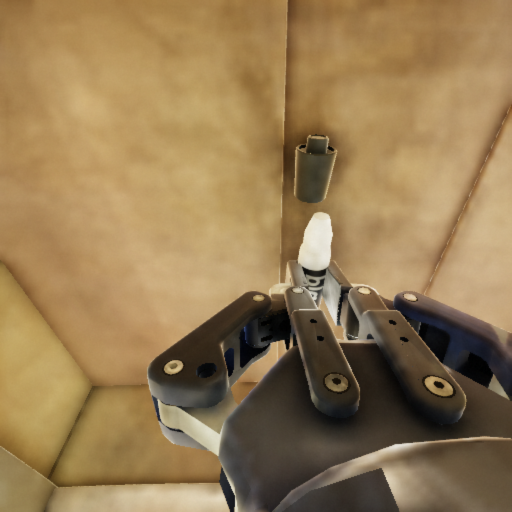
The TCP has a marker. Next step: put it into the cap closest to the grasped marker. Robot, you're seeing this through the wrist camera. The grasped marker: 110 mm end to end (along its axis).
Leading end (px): (321, 216)
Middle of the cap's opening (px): (309, 195)
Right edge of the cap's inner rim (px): (324, 197)
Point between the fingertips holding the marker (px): (309, 274)
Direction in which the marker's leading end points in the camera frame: [0.02, -0.80, -0.61]
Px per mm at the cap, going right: 2.0
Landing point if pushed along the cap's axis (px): (324, 199)
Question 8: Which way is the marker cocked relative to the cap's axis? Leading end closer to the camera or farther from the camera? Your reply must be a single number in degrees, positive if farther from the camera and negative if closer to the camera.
0
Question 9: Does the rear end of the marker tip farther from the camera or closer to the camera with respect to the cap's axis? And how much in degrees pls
0°
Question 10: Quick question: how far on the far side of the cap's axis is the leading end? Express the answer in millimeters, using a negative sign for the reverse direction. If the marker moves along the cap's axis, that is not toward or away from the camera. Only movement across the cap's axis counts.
-2.7
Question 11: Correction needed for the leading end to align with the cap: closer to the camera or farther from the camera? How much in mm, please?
Farther, 2.7 mm
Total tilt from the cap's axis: 0°
